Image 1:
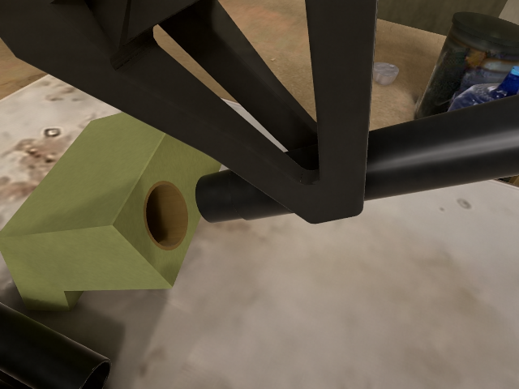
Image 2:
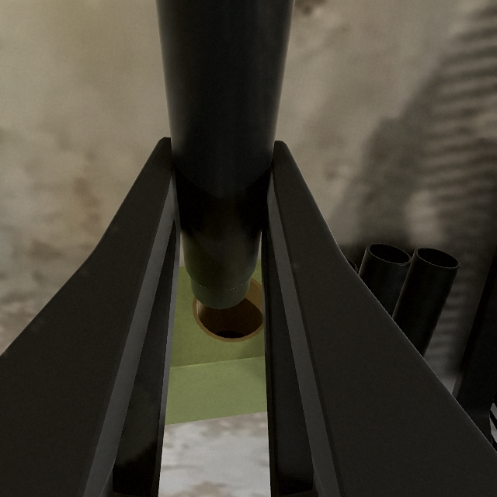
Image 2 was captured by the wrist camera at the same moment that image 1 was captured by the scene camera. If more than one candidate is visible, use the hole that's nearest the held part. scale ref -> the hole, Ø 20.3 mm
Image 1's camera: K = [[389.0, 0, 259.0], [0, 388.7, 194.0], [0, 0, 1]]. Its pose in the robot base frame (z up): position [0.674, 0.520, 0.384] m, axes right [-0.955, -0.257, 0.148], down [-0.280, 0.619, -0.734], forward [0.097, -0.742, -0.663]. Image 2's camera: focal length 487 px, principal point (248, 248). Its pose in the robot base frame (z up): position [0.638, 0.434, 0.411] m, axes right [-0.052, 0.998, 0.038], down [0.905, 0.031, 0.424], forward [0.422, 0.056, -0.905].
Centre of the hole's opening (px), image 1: (167, 215)
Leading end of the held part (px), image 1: (209, 199)
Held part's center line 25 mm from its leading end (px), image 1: (282, 184)
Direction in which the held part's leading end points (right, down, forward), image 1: [-0.88, 0.18, 0.44]
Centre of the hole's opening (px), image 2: (231, 305)
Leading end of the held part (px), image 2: (220, 282)
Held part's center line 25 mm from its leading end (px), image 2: (221, 229)
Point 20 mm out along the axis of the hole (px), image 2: (234, 268)
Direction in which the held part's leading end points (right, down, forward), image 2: [-0.06, 0.52, 0.85]
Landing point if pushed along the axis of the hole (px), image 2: (219, 310)
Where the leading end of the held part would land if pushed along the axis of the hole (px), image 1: (169, 204)
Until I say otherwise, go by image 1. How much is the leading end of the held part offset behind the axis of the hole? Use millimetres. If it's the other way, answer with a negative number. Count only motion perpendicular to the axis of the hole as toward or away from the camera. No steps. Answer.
2
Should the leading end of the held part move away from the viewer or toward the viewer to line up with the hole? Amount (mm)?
2 mm toward
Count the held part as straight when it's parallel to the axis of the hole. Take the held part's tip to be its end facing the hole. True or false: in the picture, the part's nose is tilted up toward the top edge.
False
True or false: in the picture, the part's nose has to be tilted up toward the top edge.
True
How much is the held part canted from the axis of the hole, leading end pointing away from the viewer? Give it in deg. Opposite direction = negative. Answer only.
2
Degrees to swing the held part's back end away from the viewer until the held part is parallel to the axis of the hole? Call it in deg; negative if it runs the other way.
2
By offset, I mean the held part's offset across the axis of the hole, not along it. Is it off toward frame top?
Yes
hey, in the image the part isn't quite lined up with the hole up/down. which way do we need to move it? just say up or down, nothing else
down
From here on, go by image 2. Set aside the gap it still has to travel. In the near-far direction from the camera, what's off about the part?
It's too near the camera.
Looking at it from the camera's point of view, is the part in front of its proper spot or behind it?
front
